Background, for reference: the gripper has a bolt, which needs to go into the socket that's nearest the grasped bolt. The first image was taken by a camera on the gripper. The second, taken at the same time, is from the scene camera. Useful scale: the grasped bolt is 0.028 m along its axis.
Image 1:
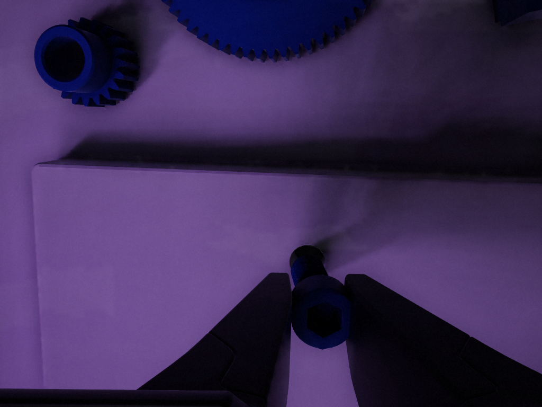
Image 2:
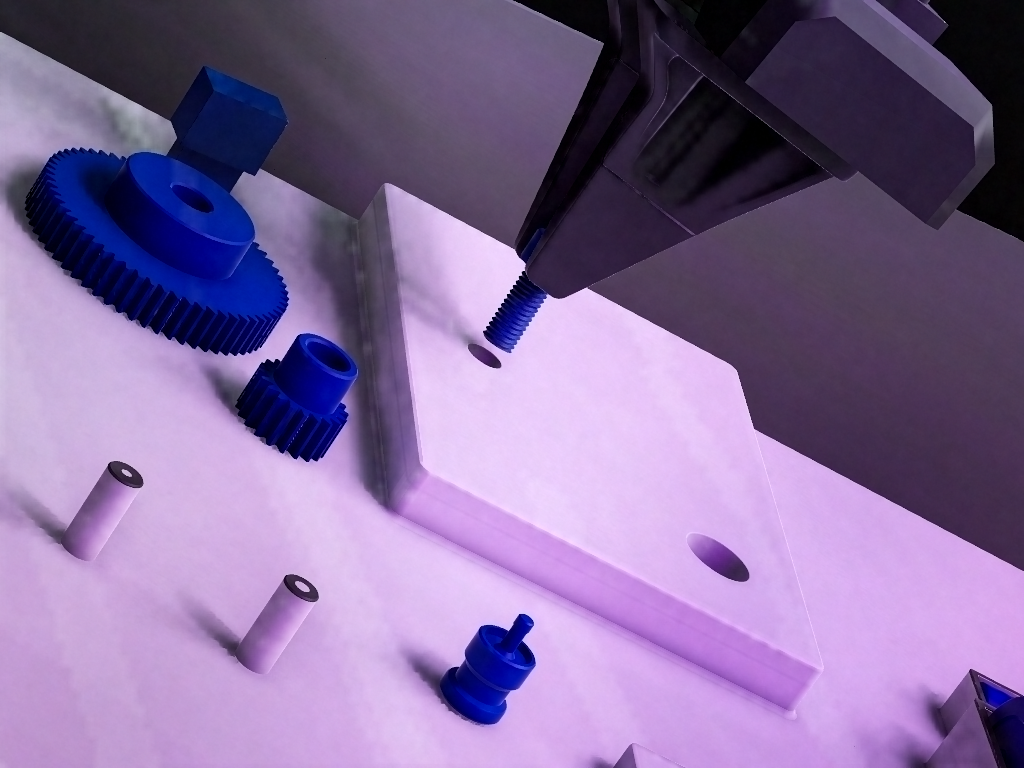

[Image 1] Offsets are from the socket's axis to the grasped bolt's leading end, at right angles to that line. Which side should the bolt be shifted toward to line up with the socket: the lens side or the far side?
the lens side

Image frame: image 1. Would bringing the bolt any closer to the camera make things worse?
No

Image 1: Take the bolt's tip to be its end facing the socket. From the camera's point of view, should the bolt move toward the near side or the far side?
Toward the near side.

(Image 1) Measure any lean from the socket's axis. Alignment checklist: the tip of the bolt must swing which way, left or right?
right

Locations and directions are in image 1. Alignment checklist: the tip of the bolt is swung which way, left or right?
left
